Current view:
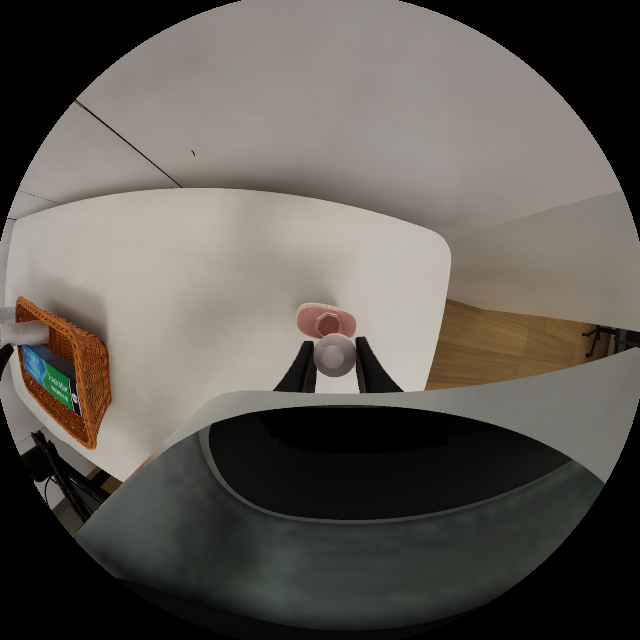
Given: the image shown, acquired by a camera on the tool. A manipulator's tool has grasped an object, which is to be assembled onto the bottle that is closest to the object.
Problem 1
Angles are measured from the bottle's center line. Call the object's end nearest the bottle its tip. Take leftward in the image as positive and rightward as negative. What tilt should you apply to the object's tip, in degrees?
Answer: 10°
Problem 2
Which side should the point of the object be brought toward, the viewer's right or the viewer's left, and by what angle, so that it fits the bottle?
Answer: The viewer's left, 10°
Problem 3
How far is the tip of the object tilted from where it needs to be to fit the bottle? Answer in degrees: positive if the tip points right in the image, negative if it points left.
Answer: +10°
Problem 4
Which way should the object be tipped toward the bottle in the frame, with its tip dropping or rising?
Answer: rising
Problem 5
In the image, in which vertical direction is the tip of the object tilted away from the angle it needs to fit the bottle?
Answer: Down
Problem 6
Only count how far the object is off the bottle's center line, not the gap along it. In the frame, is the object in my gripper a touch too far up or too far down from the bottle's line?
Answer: down
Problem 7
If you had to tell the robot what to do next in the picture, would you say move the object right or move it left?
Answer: I'd say move it left.
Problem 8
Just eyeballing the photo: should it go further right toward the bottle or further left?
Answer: It should go further left.
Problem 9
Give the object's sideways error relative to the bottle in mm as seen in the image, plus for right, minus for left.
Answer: +2.3 mm
